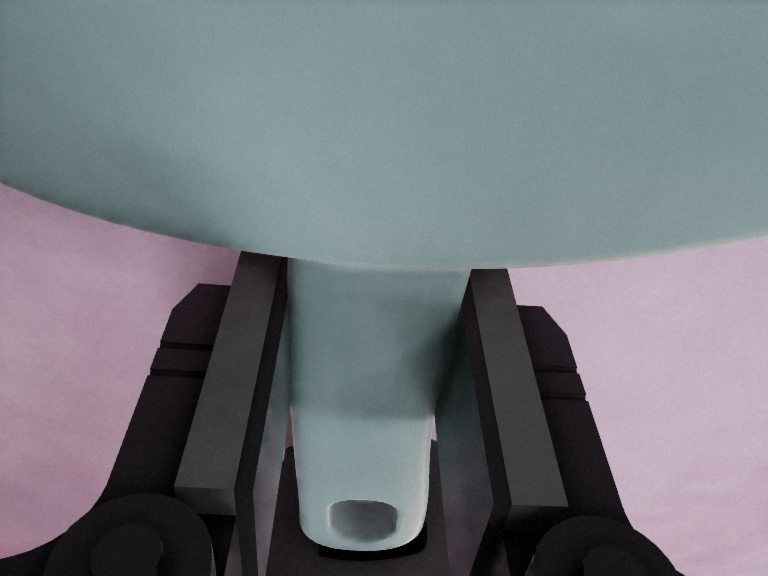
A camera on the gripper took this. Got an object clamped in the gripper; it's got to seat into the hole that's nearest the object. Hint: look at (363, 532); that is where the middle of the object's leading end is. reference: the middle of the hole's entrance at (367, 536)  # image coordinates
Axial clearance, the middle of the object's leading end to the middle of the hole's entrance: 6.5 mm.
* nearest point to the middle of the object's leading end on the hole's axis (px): (366, 529)
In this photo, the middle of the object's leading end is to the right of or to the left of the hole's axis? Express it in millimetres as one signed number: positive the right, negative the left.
-0.5
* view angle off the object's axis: 22.0°
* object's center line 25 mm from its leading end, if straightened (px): (354, 502)
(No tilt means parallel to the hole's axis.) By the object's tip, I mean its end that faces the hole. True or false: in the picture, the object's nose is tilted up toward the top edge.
False
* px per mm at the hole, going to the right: 5.0
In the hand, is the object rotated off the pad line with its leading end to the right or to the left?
right
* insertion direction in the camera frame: [0.03, 0.50, 0.86]
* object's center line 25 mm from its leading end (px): (363, 471)
